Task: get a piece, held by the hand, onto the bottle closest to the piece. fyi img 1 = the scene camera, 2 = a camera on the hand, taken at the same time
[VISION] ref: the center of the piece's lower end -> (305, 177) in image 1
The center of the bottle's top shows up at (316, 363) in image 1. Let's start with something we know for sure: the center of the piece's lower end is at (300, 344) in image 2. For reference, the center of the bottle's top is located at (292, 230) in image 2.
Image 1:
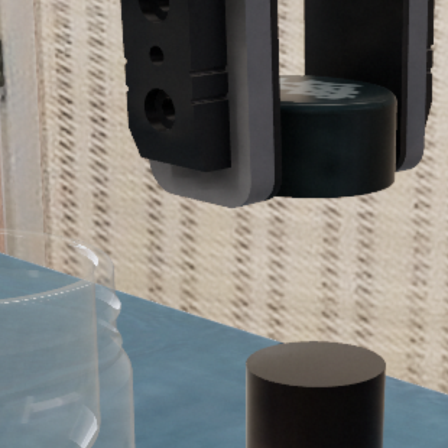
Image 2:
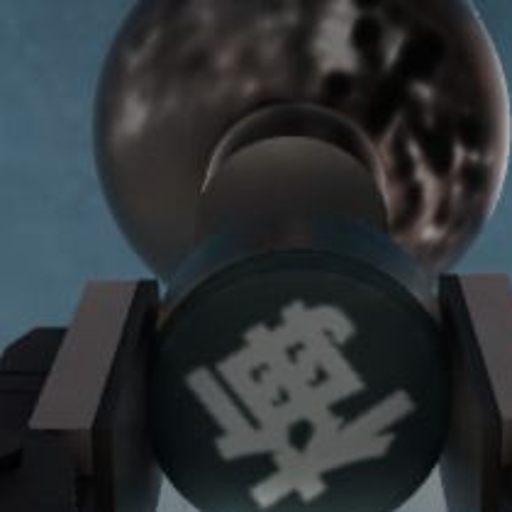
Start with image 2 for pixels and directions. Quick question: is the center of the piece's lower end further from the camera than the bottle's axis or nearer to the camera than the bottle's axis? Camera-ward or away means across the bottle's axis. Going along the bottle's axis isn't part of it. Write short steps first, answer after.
Image 2: leading end at (300, 344), bottle at (292, 230)
Image 1: leading end at (305, 177), bottle at (316, 363)
Let g be the gap along the axis, d the offset away from image 2's camera, and s the offset to the right in image 2
s ≈ 1.8 mm
In image 2 it looks 11.7 mm out along the axis: 0.31 g + 0.95 d - 0.01 s = 11.7
In image 1 it looks 31.2 mm out along the axis: 0.94 g + 0.25 d - 0.23 s = 31.2
Solving: g = 33.2 mm, d = 1.5 mm
So: Further
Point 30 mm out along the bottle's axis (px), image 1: (318, 196)
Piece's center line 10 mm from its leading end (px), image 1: (304, 118)
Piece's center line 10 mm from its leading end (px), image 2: (299, 384)
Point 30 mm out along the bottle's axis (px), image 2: (284, 319)
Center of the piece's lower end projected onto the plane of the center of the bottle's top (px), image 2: (305, 241)
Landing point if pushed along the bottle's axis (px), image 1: (303, 363)
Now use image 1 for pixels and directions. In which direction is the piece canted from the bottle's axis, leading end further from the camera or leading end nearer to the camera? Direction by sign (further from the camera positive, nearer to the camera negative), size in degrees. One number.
1
